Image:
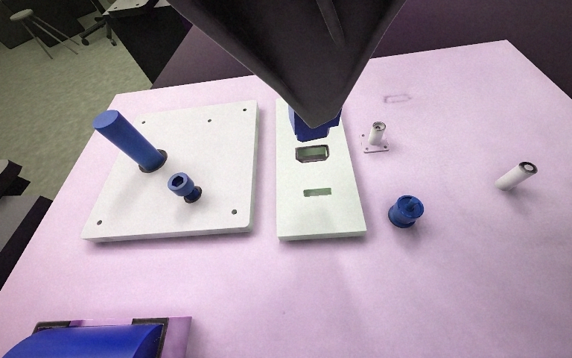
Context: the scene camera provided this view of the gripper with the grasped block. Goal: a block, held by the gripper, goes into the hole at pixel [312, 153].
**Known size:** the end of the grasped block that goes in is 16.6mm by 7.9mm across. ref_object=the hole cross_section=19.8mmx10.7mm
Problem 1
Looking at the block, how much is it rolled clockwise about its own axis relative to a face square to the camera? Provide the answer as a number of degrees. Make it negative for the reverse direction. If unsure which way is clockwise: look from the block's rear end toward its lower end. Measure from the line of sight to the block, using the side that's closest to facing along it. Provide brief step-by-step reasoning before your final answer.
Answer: Across its lower end, its midline runs from [296, 137] to [327, 130]
Square to the camera, that would run from [296, 133] to [328, 134]
So it's rolled about 20° anticlockwise
Answer: -20
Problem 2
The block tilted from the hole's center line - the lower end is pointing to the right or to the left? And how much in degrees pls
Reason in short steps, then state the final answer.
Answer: Lower end at [312, 134]
10 mm back along its center line: [313, 119]
If it were straight, that would be at [311, 119]
The difference has a component of 1.6 px to the right
At about 2.14 px/mm, that's 1.6 / 2.14 = 0.7 mm
Its rear end leans asin(0.7 / 10) = 4° that way, so its lower end points to the left
Answer: 4° left
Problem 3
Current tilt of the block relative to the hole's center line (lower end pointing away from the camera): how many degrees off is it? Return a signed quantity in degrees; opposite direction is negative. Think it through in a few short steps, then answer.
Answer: If it were straight, the block would be seen about 43° from end-on
It's seen about 43° from end-on
Its rear end leans 43 - 43 = 0°
Answer: 0
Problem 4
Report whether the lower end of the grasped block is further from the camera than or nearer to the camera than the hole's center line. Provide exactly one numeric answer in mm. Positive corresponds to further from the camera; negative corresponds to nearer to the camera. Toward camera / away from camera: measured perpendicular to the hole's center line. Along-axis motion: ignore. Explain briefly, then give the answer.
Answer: Lower end at [312, 134], hole at [312, 153]
Gap along the axis ≈ 33.9 mm
Pushed straight in, it lands at [313, 170]
Its miss has a component of 16.9 px nearer to the camera
Scale that way ≈ 1.24 px/mm
Offset = 16.9 / 1.24 = 13.6 mm
Answer: -13.6
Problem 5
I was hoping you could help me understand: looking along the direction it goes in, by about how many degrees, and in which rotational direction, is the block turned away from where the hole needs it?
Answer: 11° counterclockwise
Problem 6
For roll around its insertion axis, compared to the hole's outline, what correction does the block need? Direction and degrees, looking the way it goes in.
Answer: Clockwise 11°
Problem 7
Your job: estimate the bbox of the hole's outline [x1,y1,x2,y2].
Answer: [297, 146, 327, 160]
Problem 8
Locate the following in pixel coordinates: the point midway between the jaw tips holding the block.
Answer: [321, 109]
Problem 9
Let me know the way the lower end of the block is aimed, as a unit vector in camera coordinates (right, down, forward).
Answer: [0.06, 0.52, 0.85]
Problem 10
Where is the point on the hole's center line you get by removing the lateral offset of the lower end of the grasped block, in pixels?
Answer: [310, 115]
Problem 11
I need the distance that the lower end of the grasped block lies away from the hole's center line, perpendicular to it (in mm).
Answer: 13.6
